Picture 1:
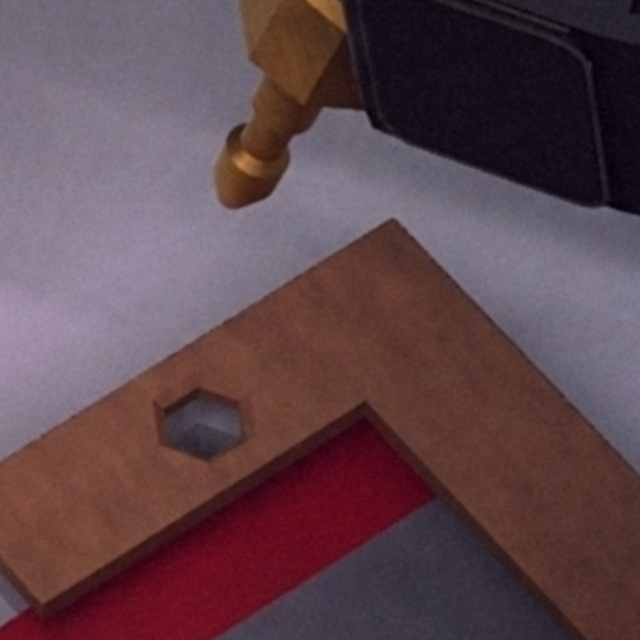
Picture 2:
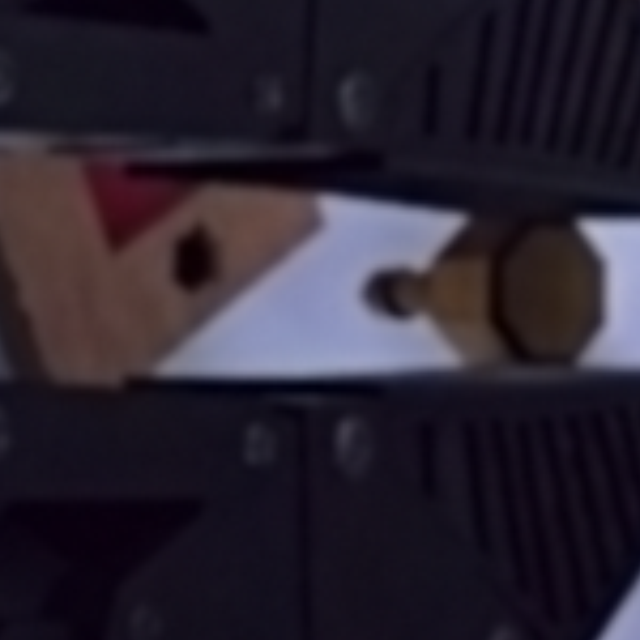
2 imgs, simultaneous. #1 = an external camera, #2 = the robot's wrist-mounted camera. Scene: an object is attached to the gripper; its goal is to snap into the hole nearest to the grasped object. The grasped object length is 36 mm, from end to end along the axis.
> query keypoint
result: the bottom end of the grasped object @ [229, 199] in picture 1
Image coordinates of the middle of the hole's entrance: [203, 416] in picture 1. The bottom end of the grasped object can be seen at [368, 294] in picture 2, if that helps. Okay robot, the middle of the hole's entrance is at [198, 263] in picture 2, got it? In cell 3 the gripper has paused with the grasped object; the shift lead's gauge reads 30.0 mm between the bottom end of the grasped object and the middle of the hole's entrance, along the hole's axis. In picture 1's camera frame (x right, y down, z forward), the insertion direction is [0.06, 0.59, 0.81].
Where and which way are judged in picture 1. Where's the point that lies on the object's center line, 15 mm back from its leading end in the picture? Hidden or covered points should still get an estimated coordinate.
[286, 102]
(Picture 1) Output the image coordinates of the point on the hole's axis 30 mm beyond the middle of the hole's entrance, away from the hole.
[202, 229]
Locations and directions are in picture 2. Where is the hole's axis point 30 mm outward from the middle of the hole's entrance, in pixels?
[384, 268]
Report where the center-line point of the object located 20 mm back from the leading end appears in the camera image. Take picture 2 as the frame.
[464, 292]
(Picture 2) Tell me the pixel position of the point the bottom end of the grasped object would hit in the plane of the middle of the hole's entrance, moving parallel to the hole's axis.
[181, 288]
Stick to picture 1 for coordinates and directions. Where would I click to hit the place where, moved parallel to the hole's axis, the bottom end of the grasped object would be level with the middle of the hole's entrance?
[229, 387]
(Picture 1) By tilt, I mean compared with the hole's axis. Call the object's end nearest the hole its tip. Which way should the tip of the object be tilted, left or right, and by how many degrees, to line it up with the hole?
Right, 19 degrees
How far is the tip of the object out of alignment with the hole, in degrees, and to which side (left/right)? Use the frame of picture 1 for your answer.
19 degrees, left
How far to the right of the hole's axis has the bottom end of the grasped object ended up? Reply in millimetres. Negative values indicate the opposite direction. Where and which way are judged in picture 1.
2.4
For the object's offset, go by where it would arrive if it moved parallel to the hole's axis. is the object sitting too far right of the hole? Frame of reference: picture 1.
yes
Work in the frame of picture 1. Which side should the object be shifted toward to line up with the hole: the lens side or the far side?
the lens side
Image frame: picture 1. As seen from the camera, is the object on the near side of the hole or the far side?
far
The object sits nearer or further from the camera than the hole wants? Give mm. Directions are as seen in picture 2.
Nearer, 2.8 mm.
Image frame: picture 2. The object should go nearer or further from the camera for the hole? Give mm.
Further, 2.8 mm.
